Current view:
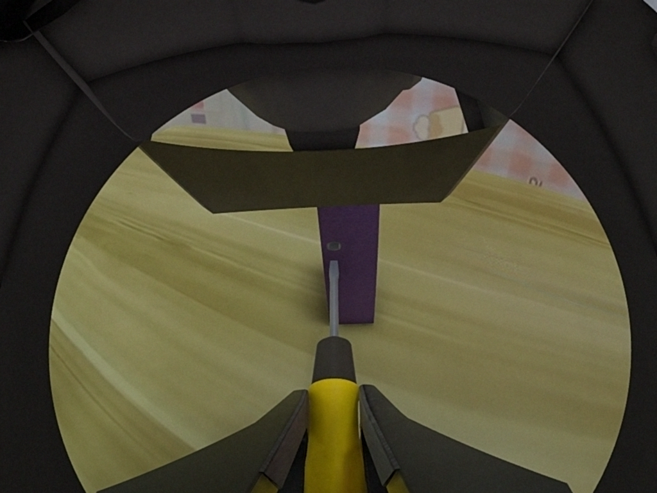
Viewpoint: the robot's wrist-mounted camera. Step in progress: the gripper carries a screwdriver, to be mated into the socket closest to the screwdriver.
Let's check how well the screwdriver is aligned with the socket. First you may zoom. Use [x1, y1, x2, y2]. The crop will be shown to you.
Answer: [280, 240, 380, 340]
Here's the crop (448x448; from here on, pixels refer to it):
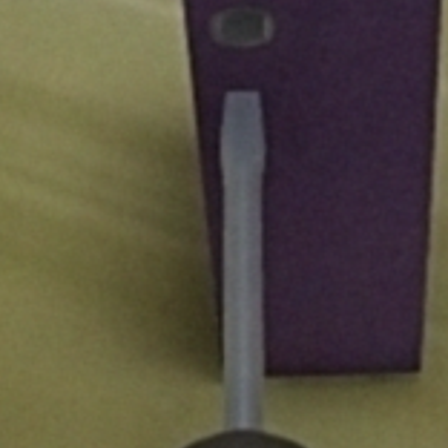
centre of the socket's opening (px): (242, 27)
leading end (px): (242, 94)
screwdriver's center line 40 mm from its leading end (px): (243, 410)
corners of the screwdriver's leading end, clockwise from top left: (225, 91), (259, 90), (260, 97), (225, 98)
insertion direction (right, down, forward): [0.02, -0.66, 0.75]
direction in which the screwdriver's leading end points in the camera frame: [0.01, -0.64, 0.77]
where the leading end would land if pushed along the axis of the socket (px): (243, 52)
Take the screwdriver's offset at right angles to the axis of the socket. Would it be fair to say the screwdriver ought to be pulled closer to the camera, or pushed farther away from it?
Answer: pulled
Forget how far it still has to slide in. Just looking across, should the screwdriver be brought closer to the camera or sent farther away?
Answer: closer
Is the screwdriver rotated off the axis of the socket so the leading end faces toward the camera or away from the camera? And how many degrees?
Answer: away, 2°
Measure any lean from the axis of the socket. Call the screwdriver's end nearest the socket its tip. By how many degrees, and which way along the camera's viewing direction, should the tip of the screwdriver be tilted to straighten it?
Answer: 2° toward the camera
